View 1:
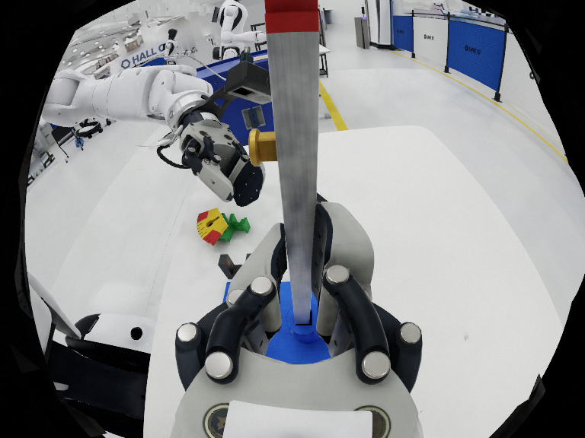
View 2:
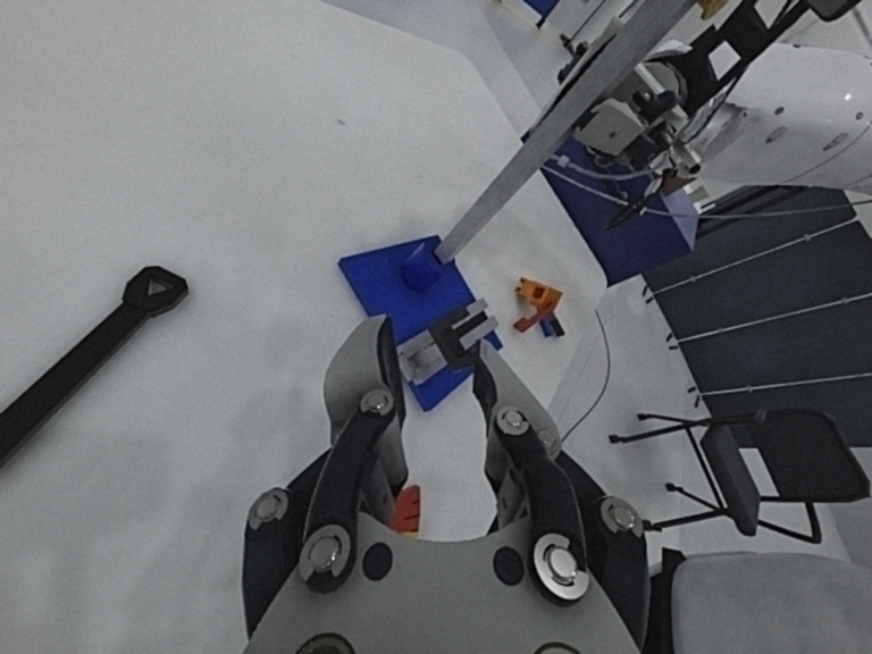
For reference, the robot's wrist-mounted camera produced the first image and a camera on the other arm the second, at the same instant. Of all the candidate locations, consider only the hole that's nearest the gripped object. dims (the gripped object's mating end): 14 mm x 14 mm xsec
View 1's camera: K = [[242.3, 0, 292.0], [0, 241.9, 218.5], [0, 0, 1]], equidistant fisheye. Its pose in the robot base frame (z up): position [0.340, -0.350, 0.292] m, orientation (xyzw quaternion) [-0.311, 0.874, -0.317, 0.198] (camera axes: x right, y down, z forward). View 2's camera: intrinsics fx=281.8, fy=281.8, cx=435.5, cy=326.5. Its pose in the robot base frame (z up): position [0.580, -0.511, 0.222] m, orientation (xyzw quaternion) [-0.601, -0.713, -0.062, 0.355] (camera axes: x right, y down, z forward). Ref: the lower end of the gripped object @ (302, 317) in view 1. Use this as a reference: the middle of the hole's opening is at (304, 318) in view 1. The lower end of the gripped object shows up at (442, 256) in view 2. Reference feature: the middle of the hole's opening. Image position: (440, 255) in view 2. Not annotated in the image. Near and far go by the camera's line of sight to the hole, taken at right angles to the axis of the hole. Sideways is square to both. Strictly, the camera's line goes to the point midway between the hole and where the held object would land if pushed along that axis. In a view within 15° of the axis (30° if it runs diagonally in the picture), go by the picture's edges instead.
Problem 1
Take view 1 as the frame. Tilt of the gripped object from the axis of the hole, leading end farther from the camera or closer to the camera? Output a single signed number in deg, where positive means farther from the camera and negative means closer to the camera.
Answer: 4

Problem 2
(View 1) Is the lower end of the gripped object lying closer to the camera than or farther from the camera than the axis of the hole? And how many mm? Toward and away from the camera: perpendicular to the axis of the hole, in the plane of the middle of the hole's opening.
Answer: 0.5 mm farther

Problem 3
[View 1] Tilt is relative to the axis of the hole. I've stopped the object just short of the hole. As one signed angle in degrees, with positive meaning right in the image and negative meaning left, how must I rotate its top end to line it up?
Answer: -5°

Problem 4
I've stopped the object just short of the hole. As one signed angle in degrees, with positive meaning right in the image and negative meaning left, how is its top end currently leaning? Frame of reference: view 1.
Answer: 5°

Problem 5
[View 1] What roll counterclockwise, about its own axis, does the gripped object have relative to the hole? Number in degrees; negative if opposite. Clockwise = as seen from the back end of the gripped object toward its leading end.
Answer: 2

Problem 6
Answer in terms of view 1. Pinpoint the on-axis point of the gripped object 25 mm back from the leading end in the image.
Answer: (301, 309)

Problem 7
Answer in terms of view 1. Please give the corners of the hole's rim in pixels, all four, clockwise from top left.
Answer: (296, 311), (311, 310), (311, 324), (296, 325)

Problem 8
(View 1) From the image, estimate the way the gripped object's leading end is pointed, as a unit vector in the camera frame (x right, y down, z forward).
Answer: [0.04, 0.66, 0.75]

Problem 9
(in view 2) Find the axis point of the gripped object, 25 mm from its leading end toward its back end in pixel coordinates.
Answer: (459, 237)

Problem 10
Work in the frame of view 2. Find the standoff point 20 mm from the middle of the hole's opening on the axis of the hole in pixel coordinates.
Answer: (454, 243)

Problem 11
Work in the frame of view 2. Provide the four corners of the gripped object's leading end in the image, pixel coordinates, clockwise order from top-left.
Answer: (433, 251), (442, 248), (451, 260), (442, 264)

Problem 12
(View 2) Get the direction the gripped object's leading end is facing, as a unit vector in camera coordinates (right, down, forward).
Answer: [-0.54, 0.44, 0.72]

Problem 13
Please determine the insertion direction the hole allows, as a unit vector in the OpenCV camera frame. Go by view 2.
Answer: [-0.58, 0.34, 0.74]

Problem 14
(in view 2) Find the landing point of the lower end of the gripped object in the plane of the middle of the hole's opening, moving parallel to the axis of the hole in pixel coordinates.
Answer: (441, 257)

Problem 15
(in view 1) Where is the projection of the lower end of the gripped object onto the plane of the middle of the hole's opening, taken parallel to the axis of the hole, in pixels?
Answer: (302, 318)
